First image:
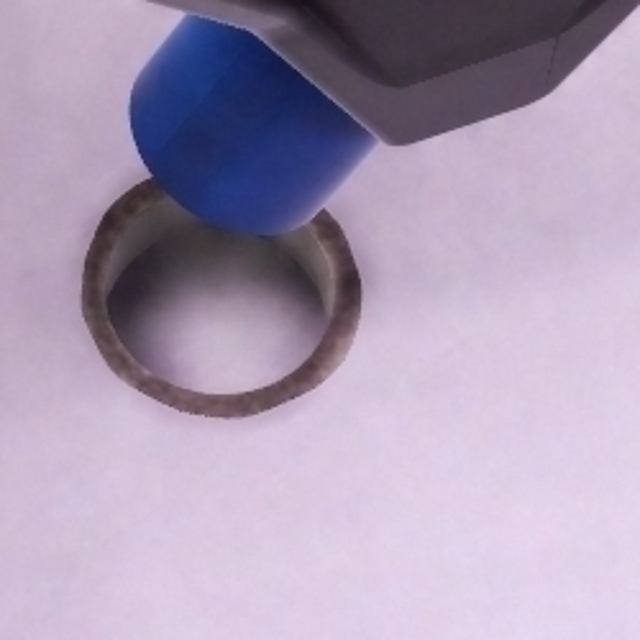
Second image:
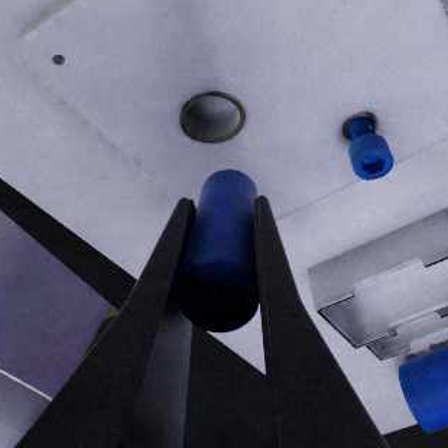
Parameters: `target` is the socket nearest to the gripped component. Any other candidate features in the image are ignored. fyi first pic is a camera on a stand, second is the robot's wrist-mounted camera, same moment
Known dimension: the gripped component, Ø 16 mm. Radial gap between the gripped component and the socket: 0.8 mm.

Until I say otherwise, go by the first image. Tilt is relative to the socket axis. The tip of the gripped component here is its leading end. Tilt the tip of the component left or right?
Right
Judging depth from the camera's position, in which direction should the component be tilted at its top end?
Toward the camera's position
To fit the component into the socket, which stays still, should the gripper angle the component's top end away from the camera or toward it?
Angle the top end 10 degrees toward the camera.
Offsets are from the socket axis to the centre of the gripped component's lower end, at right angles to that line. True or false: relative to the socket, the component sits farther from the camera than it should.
False
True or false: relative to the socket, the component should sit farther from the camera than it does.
True
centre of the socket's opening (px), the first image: (220, 288)
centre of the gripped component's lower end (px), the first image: (230, 140)
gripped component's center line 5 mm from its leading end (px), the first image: (260, 104)
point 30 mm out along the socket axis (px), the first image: (237, 112)
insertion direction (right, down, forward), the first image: [-0.10, 0.42, 0.90]
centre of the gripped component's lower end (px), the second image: (229, 196)
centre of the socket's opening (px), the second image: (212, 118)
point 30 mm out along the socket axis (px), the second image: (215, 185)
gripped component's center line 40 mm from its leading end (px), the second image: (220, 273)
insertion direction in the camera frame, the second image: [-0.06, -0.60, 0.80]
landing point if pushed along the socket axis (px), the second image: (224, 120)
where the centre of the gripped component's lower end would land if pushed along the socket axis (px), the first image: (212, 334)
